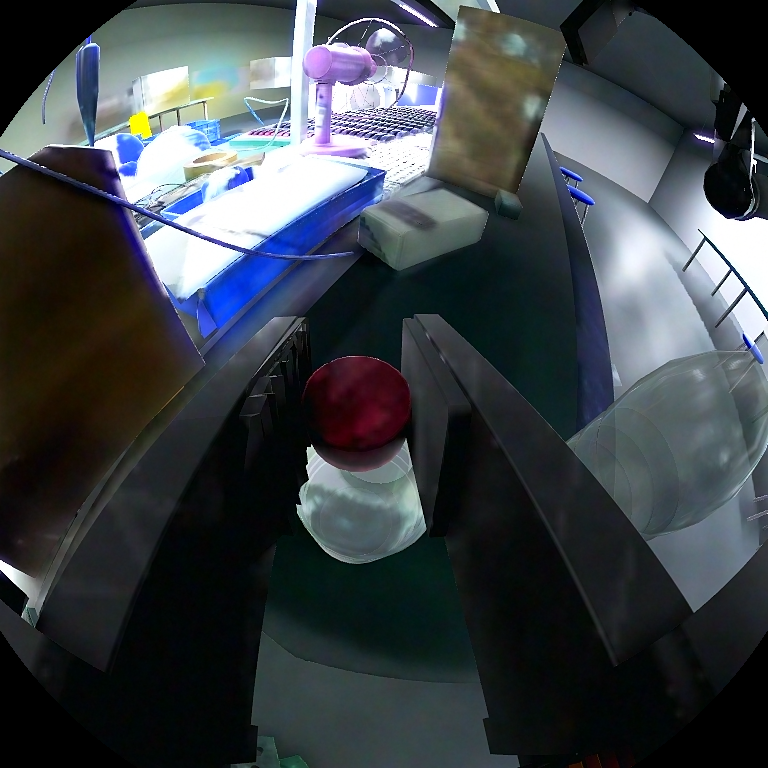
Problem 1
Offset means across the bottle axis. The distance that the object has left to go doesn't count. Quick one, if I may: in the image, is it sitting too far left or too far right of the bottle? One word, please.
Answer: left

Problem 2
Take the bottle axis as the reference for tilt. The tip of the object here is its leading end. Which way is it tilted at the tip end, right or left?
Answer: right

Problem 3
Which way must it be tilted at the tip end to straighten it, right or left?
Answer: left

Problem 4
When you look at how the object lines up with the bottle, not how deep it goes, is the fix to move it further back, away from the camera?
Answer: No
